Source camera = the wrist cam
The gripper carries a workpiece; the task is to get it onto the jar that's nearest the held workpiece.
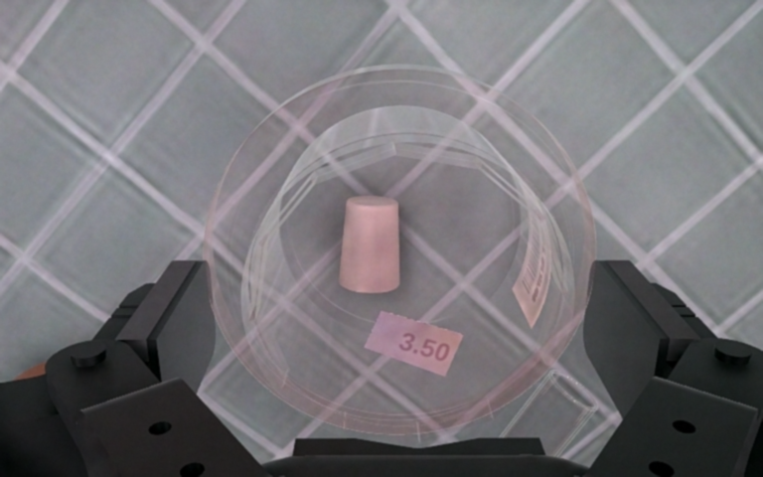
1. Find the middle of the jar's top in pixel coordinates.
(407, 307)
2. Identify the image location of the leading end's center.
(398, 254)
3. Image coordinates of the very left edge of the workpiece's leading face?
(215, 271)
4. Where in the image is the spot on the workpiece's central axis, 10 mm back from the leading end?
(400, 271)
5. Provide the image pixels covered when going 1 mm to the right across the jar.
4.2
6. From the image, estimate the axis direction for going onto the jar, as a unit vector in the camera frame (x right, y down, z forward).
[-0.01, -0.32, 0.95]
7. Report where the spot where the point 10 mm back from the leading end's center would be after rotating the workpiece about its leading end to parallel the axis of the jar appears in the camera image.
(400, 270)
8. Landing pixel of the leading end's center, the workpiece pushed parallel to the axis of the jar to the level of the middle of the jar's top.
(398, 248)
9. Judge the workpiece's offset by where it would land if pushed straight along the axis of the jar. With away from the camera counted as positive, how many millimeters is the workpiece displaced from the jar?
-14.9 mm
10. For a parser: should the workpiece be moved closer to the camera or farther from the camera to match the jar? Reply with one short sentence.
It should be moved farther from the camera.
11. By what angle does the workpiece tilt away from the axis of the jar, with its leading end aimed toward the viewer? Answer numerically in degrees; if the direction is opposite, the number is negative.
+1.5
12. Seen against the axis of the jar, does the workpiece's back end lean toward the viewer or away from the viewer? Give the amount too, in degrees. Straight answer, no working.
away, 1.5°
